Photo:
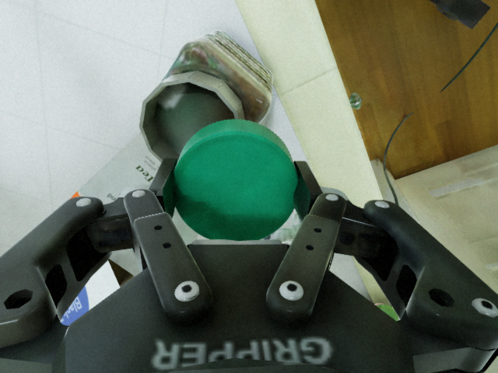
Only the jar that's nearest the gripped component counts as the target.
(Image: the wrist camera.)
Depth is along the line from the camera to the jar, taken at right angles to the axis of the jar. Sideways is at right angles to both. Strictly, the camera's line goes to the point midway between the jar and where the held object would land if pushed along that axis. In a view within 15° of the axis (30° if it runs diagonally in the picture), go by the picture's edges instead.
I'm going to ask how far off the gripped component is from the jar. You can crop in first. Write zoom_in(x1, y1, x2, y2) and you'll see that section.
zoom_in(60, 70, 360, 370)
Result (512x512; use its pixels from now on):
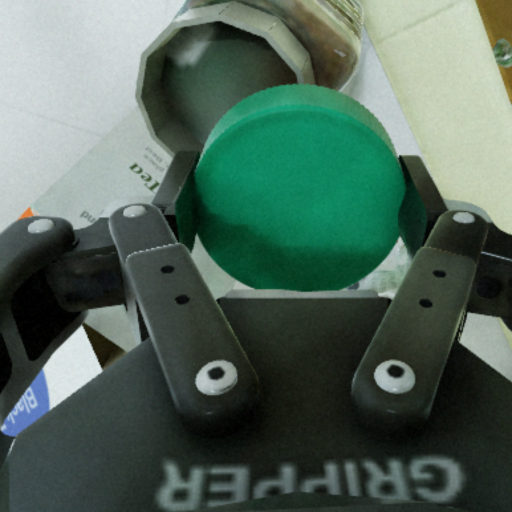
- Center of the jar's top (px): (222, 106)
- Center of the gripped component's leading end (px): (300, 181)
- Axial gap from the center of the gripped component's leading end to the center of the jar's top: 9.7 mm
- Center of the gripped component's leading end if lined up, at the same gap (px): (214, 117)
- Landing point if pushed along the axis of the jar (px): (304, 167)
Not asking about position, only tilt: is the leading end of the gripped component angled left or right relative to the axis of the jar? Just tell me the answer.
Left
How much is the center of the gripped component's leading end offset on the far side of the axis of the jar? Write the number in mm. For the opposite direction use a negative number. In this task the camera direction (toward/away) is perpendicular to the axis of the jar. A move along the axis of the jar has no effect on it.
+7.8
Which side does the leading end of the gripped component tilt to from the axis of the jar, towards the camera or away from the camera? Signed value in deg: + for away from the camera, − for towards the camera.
+8.5
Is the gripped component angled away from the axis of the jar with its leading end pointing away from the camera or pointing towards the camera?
Away
